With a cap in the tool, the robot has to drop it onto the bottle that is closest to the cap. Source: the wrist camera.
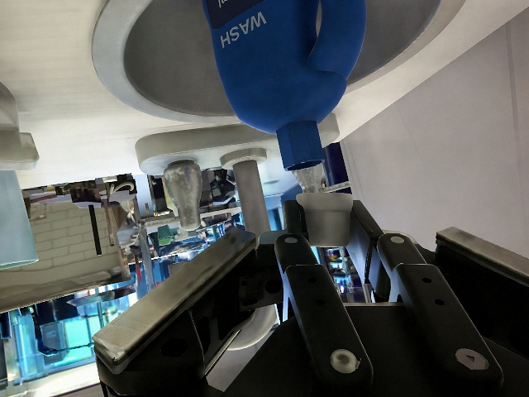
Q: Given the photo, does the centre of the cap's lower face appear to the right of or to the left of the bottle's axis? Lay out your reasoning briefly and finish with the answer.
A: Leading end at (324, 194), bottle at (304, 165)
Gap along the axis ≈ 15.2 mm
Pushed straight on, it lands at (316, 162)
Its miss has a component of 12.4 px right
Scale that way ≈ 2.19 px/mm
Offset = 12.4 / 2.19 = 5.7 mm
=> right
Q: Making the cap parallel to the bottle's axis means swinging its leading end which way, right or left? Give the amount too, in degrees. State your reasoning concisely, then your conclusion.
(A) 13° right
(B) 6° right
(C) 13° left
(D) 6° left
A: Leading end at (324, 194)
20 mm back along its center line: (324, 239)
If it were straight, that would be at (334, 238)
The difference has a component of 10.2 px left
At about 2.25 px/mm, that's 10.2 / 2.25 = 4.5 mm
Its back end leans asin(4.5 / 20) = 13° that way, so its leading end points right
=> C
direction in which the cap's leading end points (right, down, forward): [0.01, -1.00, 0.07]
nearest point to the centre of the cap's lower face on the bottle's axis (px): (312, 197)
